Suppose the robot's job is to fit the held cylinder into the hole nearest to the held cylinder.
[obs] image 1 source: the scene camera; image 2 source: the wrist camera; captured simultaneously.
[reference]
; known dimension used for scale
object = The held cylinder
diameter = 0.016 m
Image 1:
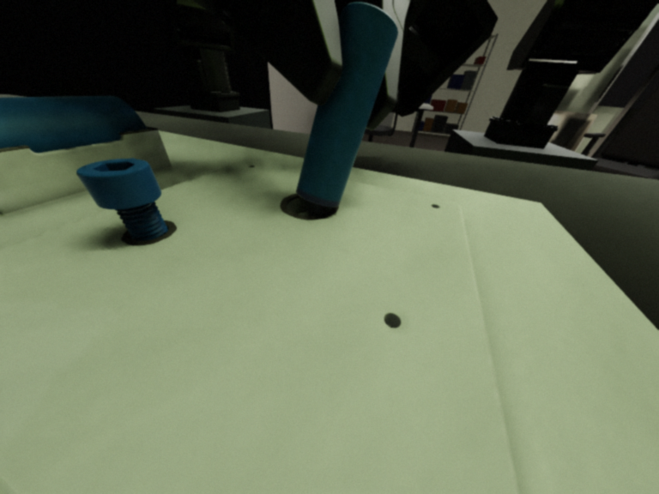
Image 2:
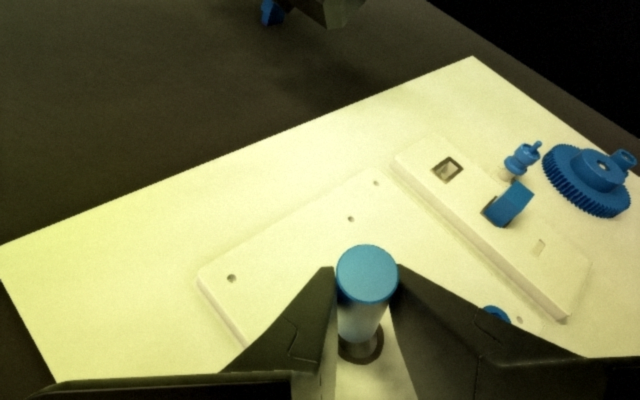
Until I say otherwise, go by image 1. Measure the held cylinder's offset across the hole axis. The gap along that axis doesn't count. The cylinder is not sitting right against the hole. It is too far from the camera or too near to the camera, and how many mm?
Too near to the camera, by 2.7 mm.
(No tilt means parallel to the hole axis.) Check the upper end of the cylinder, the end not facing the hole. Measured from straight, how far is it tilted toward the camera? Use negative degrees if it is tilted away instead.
-12°
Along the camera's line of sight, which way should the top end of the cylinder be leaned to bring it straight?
Toward the camera
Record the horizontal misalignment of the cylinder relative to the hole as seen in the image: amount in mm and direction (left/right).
2.9 mm right
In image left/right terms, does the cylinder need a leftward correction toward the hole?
Yes
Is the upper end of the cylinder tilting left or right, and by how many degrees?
Right, 15 degrees
